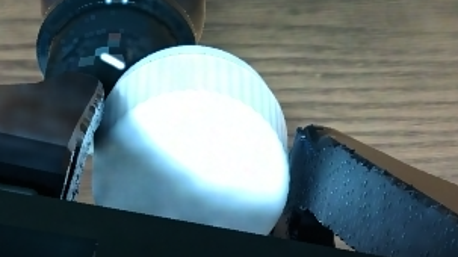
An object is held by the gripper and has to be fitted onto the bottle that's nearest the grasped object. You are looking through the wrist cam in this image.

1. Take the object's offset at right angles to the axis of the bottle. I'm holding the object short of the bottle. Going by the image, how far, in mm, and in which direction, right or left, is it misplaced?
13.5 mm, right

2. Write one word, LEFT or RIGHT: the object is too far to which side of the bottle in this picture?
RIGHT

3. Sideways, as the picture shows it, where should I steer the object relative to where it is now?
Further left

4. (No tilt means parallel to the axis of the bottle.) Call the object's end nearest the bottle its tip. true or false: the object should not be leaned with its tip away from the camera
true

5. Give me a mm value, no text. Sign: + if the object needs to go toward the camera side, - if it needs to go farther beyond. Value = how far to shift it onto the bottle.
-2.5

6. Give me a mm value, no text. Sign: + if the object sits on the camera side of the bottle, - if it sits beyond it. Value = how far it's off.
2.5
